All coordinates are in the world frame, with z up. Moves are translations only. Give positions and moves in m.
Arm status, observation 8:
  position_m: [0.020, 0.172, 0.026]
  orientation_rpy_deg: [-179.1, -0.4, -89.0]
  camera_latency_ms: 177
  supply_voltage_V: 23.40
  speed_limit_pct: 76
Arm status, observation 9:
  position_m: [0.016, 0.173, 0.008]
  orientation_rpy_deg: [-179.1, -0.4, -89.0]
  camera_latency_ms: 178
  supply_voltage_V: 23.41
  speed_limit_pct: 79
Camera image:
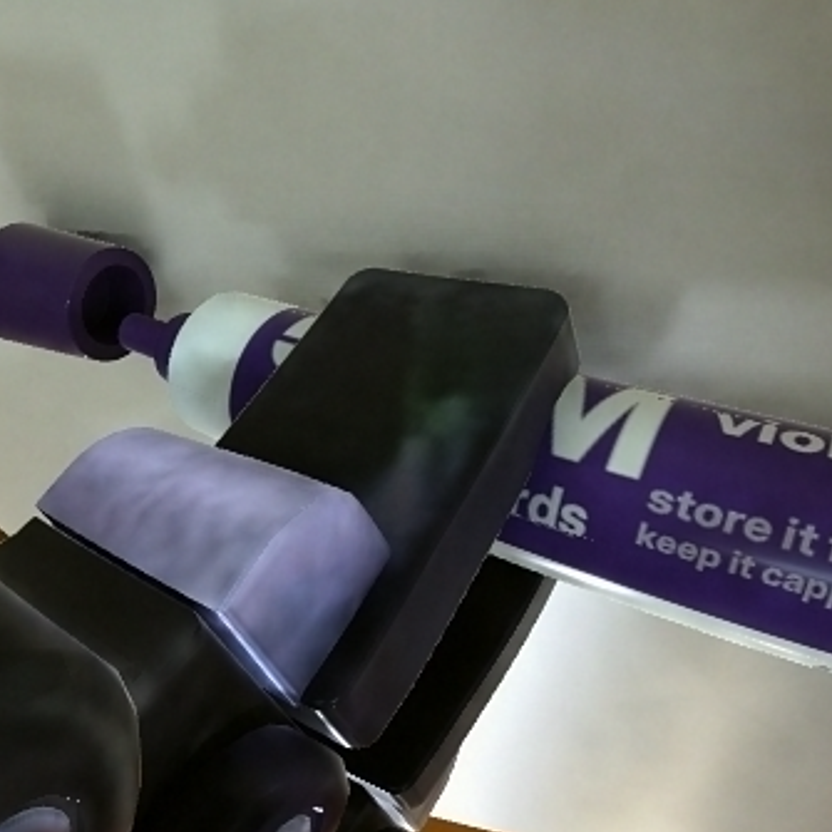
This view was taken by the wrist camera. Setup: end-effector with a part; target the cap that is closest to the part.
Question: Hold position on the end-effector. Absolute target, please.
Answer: [0.016, 0.173, 0.008]
